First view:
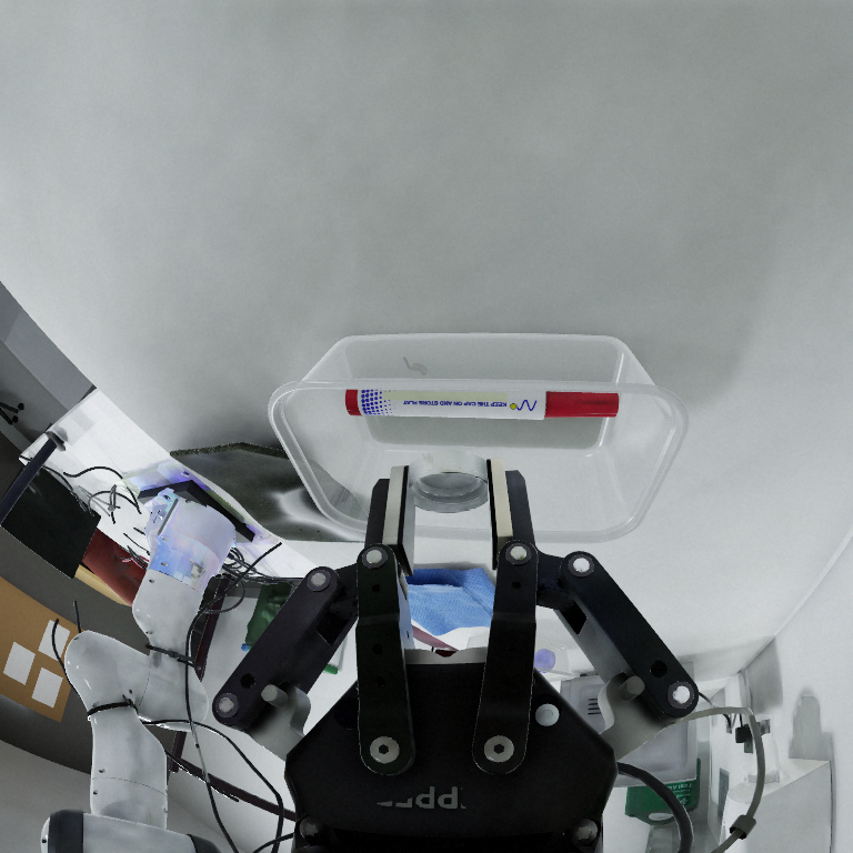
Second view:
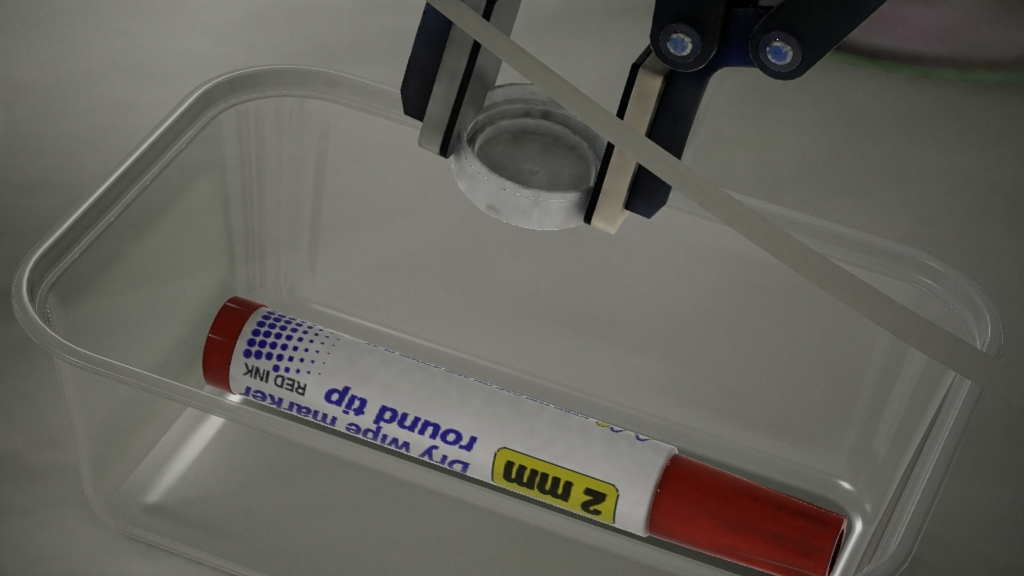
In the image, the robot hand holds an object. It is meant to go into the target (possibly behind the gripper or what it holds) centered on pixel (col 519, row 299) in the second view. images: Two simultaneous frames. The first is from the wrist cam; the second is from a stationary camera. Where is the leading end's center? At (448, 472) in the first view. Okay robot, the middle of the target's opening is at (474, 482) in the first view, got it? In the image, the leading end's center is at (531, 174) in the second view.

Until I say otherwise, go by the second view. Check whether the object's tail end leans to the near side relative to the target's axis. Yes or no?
Yes
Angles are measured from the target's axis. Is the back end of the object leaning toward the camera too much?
Yes
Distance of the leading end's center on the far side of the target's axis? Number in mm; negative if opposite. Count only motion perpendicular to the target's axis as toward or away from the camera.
25
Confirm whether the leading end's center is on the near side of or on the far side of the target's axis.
Far side
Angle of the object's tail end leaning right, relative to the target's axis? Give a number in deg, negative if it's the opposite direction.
5
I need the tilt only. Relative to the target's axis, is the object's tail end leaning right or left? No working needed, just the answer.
Right
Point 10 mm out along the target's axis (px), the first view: (472, 501)
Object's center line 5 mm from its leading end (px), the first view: (449, 483)
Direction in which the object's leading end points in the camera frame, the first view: [0.01, -0.79, 0.61]
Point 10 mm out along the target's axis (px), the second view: (525, 256)
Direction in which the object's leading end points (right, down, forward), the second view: [-0.19, 0.71, 0.68]
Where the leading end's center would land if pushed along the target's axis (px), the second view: (524, 225)
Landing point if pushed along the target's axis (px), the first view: (451, 447)
